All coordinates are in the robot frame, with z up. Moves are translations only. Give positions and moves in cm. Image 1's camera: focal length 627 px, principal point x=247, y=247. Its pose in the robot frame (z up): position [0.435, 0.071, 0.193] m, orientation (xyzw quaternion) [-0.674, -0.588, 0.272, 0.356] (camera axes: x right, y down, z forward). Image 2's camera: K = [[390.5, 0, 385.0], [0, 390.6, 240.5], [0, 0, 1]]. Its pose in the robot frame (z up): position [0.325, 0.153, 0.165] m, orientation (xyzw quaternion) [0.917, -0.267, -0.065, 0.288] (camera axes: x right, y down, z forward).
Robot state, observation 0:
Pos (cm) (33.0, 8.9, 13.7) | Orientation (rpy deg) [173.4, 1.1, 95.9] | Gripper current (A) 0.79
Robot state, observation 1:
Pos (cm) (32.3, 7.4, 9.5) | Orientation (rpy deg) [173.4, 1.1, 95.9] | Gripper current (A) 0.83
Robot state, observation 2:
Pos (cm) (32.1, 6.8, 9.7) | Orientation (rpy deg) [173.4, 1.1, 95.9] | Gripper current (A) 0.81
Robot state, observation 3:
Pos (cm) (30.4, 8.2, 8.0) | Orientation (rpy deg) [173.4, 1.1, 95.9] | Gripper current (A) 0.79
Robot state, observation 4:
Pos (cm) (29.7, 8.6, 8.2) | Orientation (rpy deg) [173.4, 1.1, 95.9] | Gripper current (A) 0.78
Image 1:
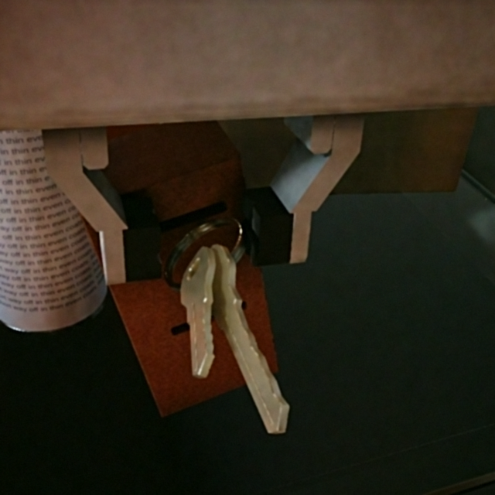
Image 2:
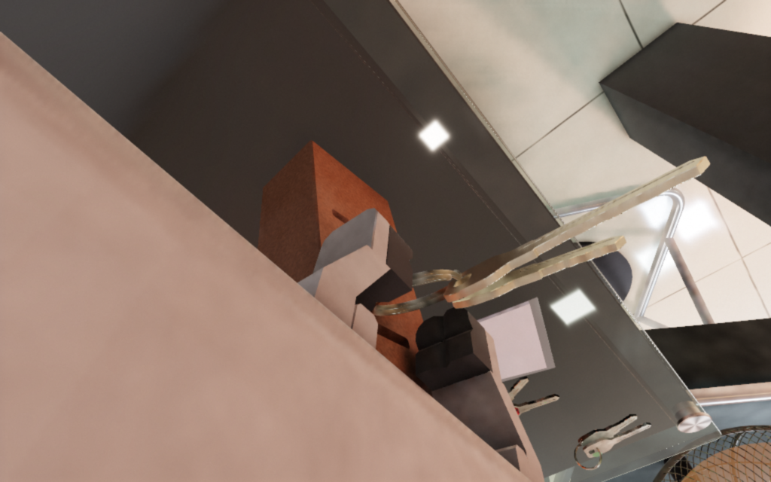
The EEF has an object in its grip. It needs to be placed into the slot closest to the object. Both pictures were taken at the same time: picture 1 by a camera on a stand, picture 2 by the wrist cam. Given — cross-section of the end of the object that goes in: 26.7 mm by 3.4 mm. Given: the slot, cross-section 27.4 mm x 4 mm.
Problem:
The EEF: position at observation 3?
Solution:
(30.4, 8.2, 8.0)
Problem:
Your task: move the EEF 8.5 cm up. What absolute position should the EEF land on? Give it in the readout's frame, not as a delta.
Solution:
(29.7, 8.6, 16.7)
